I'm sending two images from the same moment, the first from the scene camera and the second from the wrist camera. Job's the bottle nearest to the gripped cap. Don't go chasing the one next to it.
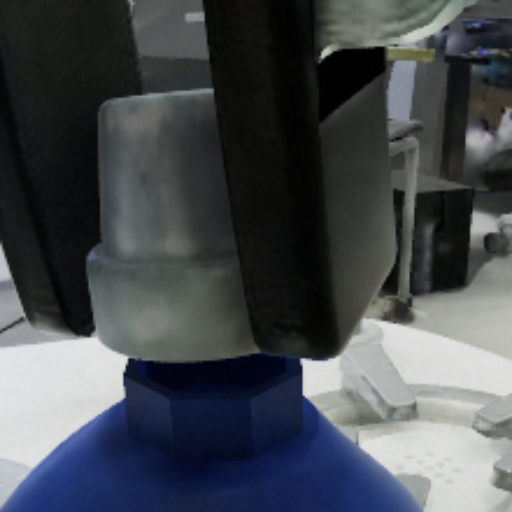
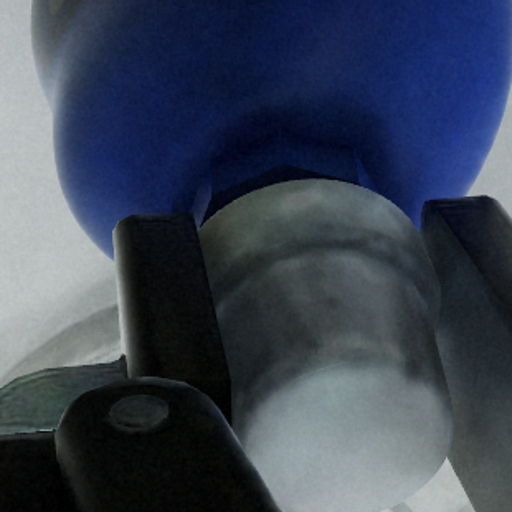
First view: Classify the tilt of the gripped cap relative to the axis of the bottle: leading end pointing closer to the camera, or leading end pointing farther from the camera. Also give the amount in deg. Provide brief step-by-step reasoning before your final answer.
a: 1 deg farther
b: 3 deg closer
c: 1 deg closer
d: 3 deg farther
If it were straight, the gripped cap would be seen about 69° from end-on
It's seen about 72° from end-on
Its back end leans 72 - 69 = 3° farther from the camera, so its leading end points closer to the camera
=> b
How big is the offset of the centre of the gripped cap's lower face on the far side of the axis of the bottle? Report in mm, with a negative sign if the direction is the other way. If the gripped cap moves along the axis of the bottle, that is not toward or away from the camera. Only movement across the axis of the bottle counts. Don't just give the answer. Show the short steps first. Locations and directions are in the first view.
The first view: leading end at [213, 321], bottle at [213, 357]
The second view: leading end at [299, 283], bottle at [289, 251]
Let g be the gap along the axis, d the offset away from the first view's camera, and s the offset to the right in the first view
s ≈ 0.0 mm
In the first view it looks 3.7 mm out along the axis: 0.92 g + 0.4 d = 3.7
In the second view it looks 3.2 mm out along the axis: 0.57 g + 0.75 d + 0.33 s = 3.2
Solving: g = 3.2 mm, d = 1.8 mm
=> +1.8
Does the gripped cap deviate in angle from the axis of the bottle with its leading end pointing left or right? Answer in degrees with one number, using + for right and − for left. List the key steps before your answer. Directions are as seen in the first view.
Leading end at [213, 321]
20 mm back along its center line: [193, 128]
If it were straight, that would be at [212, 128]
The difference has a component of 18.8 px left
At about 10.09 px/mm, that's 18.8 / 10.09 = 1.9 mm
Its back end leans asin(1.9 / 20) = 5° that way, so its leading end points right
=> +5
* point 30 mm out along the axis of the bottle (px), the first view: [214, 61]
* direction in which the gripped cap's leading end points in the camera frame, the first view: [0.02, 0.96, 0.29]
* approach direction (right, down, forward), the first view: [-0.08, 0.95, 0.31]
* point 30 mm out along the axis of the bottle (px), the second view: [311, 456]
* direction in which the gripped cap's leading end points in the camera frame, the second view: [-0.05, -0.53, 0.85]
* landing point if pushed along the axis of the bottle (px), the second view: [297, 263]
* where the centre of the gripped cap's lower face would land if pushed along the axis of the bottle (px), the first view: [213, 351]
